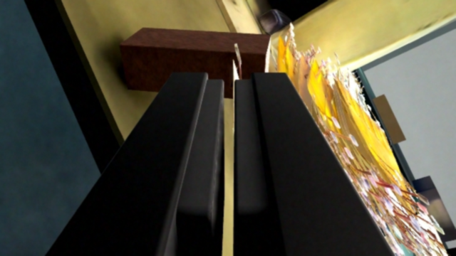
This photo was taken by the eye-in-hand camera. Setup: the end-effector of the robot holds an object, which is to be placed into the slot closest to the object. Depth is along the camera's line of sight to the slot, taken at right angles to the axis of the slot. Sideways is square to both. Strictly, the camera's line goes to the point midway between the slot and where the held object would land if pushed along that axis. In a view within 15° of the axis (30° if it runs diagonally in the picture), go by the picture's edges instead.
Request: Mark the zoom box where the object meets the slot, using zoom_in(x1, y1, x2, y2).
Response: zoom_in(170, 0, 300, 130)
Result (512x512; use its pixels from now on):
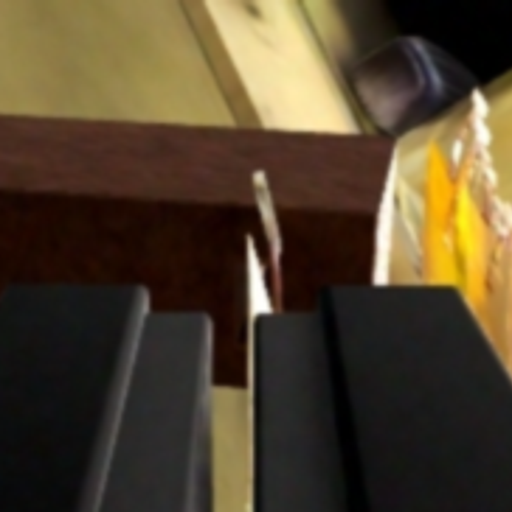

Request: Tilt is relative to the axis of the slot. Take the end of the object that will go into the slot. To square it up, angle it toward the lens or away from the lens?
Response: Toward the lens

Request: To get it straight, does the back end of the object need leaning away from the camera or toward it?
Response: Away from the camera

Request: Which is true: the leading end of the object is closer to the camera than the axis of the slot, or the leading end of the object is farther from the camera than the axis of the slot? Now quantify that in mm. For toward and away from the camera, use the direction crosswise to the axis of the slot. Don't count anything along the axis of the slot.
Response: Closer, 12.5 mm

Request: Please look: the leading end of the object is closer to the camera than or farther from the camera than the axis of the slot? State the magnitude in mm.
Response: Closer, 12.5 mm

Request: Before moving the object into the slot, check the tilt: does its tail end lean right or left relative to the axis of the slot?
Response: Right

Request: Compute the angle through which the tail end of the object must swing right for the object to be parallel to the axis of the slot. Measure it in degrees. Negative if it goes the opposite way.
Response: -9

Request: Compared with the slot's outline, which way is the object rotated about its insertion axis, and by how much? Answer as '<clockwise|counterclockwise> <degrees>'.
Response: counterclockwise 15

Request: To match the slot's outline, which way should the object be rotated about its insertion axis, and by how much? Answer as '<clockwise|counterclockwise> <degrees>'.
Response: clockwise 15

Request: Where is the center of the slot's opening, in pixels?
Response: (253, 305)

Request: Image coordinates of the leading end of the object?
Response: (266, 201)

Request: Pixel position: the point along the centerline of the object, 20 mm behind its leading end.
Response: (270, 274)

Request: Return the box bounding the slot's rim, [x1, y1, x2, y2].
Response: [236, 263, 271, 345]

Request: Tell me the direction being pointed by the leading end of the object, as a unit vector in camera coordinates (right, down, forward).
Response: [0.00, -0.55, 0.84]

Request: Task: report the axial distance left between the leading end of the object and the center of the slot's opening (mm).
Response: 1.1 mm

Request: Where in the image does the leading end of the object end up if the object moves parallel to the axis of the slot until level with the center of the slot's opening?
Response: (268, 198)

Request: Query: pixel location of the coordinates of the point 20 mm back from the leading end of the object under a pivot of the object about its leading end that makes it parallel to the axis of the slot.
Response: (233, 274)
